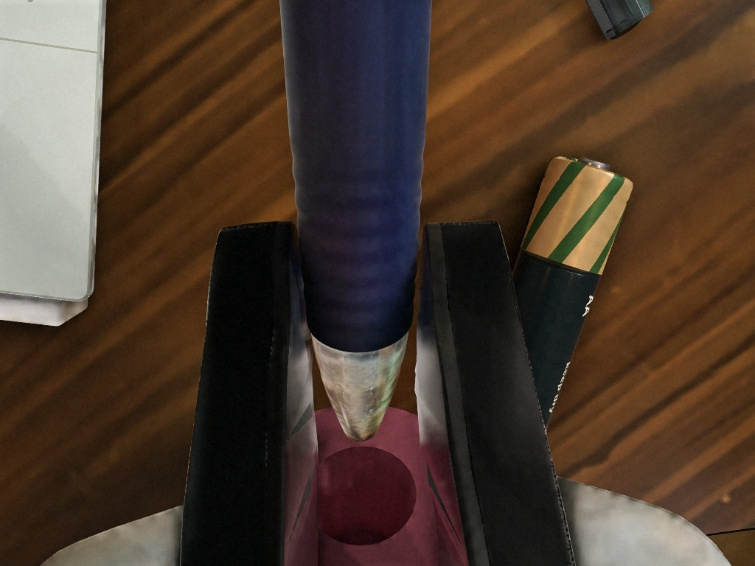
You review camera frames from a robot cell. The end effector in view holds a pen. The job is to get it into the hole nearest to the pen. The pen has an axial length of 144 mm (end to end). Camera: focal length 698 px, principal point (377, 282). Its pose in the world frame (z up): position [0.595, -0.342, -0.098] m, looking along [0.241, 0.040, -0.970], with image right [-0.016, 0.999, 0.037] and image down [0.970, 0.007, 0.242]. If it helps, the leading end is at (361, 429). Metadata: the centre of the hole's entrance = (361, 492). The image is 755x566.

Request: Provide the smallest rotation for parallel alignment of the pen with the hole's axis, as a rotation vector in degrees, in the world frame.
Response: [-1, -4, -1]
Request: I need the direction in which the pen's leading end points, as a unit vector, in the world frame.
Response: [0.89, 0.02, -0.46]
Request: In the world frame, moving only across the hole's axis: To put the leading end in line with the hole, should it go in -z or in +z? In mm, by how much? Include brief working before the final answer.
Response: Move right ≈ 0.2 mm, along [0.01, 1.00, 0.03]
Move away from the camera ≈ -6.9 mm, along [-0.39, 0.03, -0.92]
z: 0.2 × 0.03 + -6.9 × -0.92 = 6.4 mm
So: +z, 6.4 mm
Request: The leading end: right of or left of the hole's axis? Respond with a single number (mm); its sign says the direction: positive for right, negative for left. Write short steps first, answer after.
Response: Leading end at (361, 429), hole at (361, 492)
Gap along the axis ≈ 2.6 mm
Pushed straight in, it lands at (360, 443)
Its miss has a component of 2.1 px left
Scale that way ≈ 8.61 px/mm
Offset = 2.1 / 8.61 = 0.2 mm
So: -0.2
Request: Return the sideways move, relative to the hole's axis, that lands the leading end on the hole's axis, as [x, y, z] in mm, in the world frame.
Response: [2.7, 0.0, 6.4]
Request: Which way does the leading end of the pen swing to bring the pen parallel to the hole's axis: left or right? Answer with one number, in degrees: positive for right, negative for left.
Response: -1
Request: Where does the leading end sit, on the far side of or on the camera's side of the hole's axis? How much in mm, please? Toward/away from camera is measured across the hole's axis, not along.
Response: Far side, 6.9 mm
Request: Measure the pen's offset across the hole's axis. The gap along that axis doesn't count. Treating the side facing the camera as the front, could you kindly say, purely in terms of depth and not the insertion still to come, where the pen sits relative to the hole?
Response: Behind it
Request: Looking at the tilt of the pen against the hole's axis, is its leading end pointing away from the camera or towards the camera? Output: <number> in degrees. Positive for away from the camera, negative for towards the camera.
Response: 4
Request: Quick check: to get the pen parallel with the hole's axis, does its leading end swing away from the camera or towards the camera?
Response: Towards
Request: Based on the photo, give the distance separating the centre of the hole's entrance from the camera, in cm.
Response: 8.2 cm
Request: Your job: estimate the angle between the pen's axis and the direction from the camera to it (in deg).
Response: 37°
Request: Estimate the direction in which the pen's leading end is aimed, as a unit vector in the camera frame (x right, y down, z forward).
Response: [-0.01, 0.75, 0.66]
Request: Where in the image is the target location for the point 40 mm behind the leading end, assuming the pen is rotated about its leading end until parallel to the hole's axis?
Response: (368, 107)
